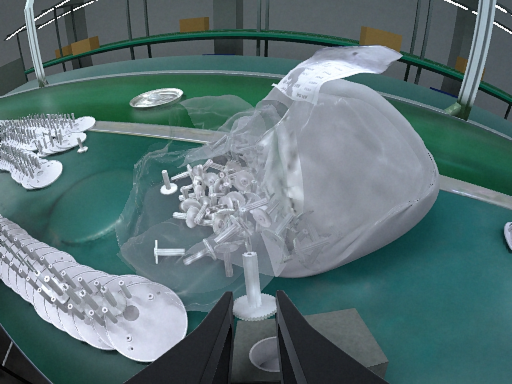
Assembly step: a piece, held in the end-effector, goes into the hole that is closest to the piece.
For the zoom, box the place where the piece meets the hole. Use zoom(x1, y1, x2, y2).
zoom(150, 194, 340, 384)
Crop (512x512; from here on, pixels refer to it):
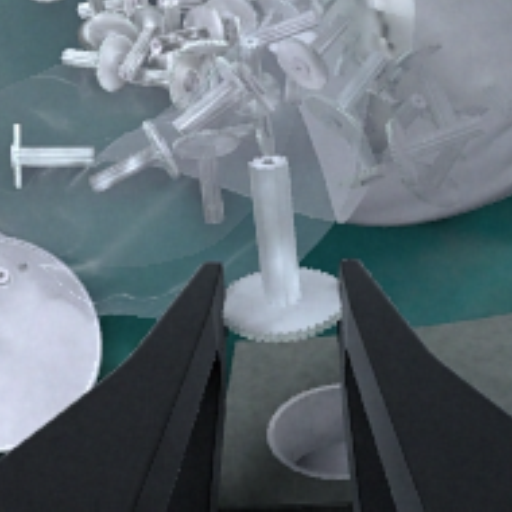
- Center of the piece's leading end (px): (283, 312)
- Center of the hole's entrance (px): (341, 428)
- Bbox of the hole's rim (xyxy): [273, 387, 410, 474]
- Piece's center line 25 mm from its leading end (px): (269, 176)
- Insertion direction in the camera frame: [0.09, 0.99, 0.09]
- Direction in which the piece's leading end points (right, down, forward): [0.08, 0.99, 0.11]
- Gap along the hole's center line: 28.2 mm
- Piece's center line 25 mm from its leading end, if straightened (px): (269, 175)
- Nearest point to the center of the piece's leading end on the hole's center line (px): (333, 306)
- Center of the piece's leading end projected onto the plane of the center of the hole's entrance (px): (297, 433)
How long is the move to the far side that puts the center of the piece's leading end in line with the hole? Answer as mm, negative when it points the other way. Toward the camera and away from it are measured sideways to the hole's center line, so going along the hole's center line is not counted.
0.4
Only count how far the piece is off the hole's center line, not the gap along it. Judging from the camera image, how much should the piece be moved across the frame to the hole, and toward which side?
8.2 mm toward the right
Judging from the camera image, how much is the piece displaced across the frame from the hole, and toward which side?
8.2 mm toward the left
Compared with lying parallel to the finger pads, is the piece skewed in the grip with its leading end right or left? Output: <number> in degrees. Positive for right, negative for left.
4
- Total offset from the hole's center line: 8.2 mm
